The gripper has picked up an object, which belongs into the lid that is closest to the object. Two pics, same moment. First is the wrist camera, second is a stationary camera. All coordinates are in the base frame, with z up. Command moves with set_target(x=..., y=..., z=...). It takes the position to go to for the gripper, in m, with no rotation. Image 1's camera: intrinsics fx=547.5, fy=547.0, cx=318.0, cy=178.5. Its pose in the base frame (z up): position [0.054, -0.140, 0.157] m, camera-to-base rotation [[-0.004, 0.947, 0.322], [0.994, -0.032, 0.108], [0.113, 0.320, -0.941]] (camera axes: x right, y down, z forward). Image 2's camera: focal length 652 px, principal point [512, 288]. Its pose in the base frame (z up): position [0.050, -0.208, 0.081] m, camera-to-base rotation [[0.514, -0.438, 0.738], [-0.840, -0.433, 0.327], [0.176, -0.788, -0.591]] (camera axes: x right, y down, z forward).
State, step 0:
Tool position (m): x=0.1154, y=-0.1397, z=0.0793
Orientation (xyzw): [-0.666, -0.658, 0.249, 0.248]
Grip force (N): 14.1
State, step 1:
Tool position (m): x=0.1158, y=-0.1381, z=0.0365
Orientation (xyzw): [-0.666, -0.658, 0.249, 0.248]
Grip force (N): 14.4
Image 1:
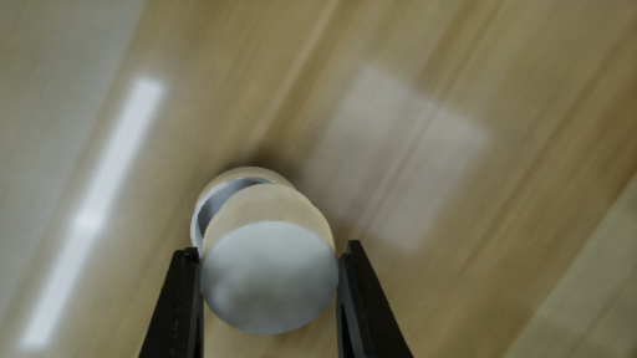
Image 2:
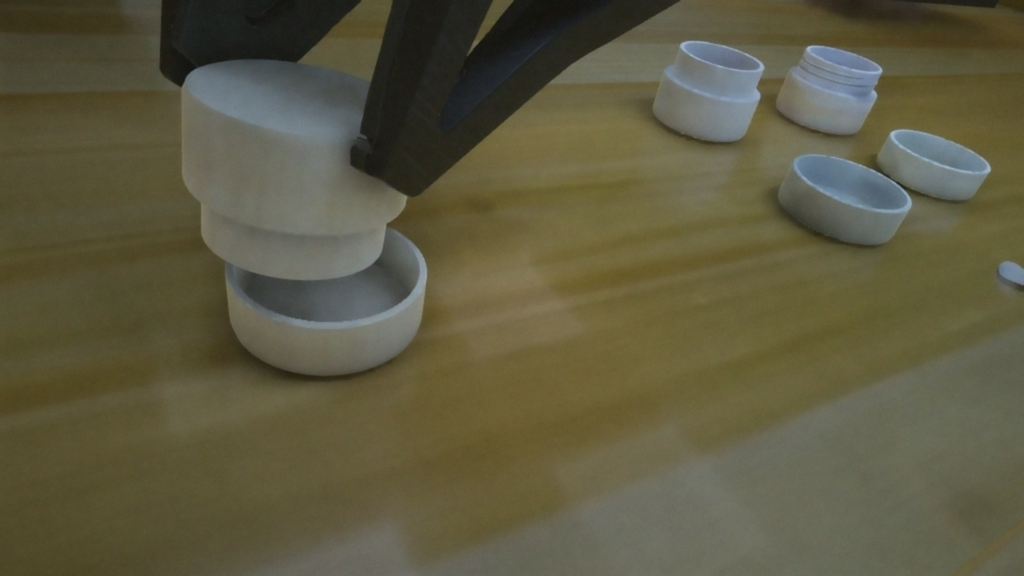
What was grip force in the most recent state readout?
14.4 N

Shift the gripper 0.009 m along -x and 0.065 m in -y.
set_target(x=0.1068, y=-0.2031, z=0.0365)

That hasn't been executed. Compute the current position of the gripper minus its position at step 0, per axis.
x=0.0004, y=0.0016, z=-0.0428
